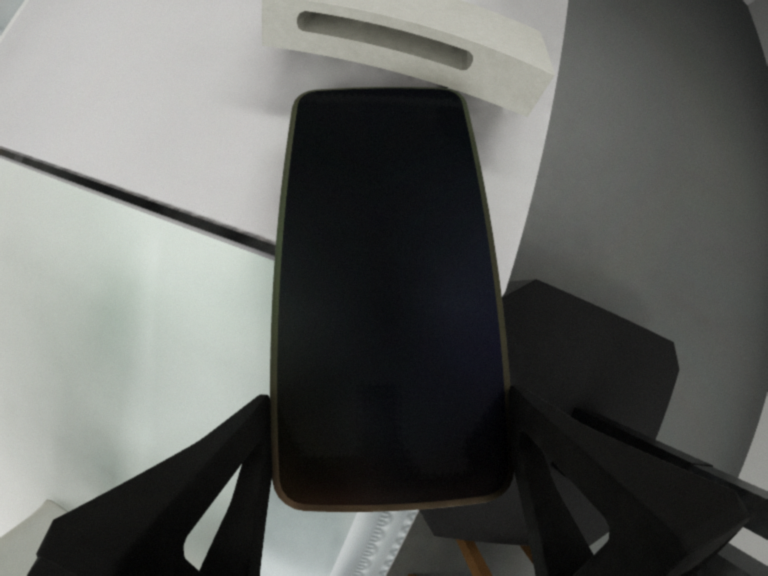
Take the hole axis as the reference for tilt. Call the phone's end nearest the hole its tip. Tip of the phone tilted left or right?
Left
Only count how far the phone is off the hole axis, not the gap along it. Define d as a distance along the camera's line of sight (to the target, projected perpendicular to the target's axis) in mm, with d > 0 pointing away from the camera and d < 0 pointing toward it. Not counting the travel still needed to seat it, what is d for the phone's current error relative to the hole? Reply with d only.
21.3
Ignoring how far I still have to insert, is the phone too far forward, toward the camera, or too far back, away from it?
It's too far back.
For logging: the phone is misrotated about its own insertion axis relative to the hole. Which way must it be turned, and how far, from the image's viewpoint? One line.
clockwise 10 degrees
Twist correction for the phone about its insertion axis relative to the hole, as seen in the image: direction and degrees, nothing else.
clockwise 10°
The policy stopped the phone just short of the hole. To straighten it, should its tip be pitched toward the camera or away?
Its tip should be pitched away from the camera.
